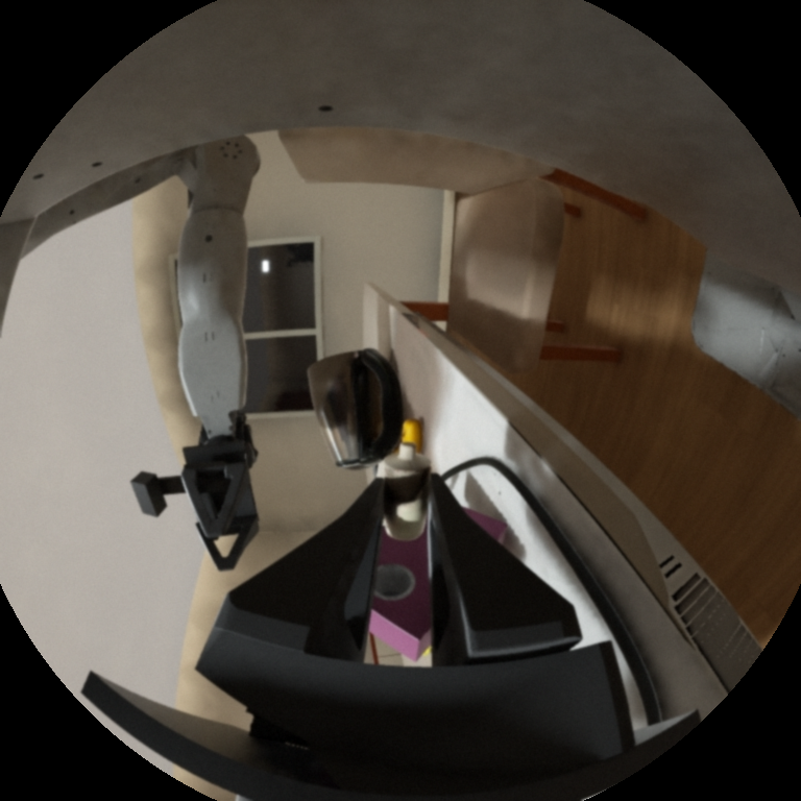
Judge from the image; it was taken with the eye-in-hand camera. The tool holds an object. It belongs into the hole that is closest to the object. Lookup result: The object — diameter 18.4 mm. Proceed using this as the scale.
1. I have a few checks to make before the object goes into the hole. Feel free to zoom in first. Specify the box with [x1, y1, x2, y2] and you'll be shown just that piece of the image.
[290, 370, 550, 630]
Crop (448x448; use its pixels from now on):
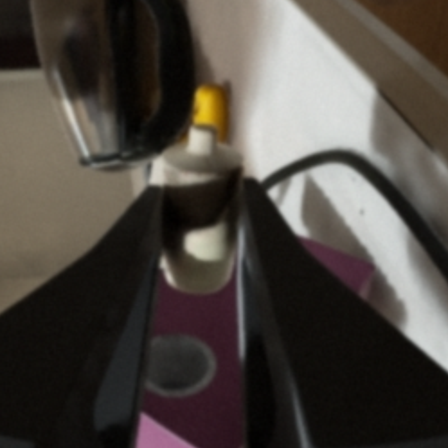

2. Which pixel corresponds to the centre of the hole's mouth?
x=174, y=363

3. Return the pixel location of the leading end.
x=197, y=275

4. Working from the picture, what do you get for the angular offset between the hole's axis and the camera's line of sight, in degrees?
37

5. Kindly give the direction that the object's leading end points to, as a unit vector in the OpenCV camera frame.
[-0.03, 0.98, 0.22]

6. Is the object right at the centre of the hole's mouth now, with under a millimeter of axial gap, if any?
No

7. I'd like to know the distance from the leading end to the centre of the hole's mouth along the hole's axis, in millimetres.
37.0

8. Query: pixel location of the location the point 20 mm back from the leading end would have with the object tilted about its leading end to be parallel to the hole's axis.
x=199, y=210

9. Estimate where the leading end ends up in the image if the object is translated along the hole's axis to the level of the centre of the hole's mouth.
x=194, y=365

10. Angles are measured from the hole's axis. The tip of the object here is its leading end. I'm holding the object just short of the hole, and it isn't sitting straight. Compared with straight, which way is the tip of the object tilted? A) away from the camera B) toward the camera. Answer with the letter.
B

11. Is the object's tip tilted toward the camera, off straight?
Yes.

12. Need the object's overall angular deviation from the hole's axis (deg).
7
